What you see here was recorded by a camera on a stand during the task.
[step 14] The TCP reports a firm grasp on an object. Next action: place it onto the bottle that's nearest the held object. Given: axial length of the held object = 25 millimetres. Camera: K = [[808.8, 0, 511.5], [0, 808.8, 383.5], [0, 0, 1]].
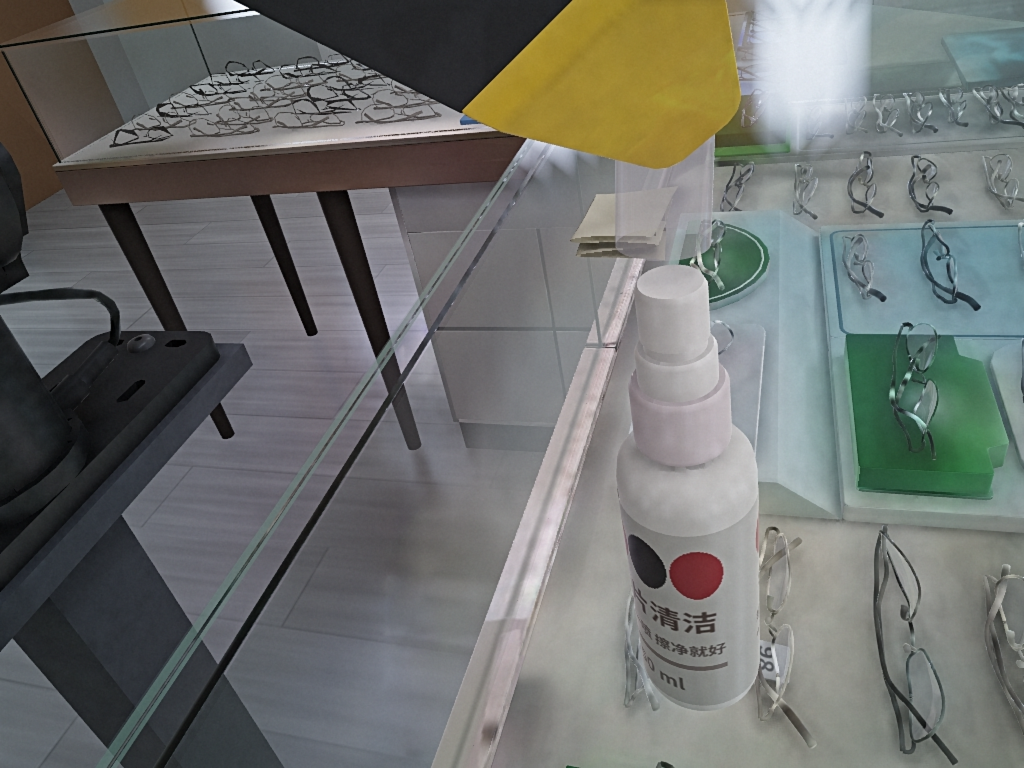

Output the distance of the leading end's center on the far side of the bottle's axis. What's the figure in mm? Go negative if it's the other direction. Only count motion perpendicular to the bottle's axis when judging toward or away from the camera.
4.1
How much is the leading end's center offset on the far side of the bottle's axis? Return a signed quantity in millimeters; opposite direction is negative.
4.1
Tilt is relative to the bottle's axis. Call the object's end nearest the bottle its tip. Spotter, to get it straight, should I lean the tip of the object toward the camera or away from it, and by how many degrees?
Away from the camera, 7°
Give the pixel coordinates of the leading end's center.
(662, 243)
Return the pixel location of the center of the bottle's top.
(670, 280)
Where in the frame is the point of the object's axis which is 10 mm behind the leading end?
(663, 187)
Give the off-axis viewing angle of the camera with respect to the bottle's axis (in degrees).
60°
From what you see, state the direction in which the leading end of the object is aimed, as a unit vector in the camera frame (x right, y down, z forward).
[0.08, 0.87, 0.49]
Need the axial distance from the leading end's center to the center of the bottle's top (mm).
5.1 mm
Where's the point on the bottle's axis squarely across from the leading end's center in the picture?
(668, 254)
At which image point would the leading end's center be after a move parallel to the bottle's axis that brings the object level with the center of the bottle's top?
(664, 269)
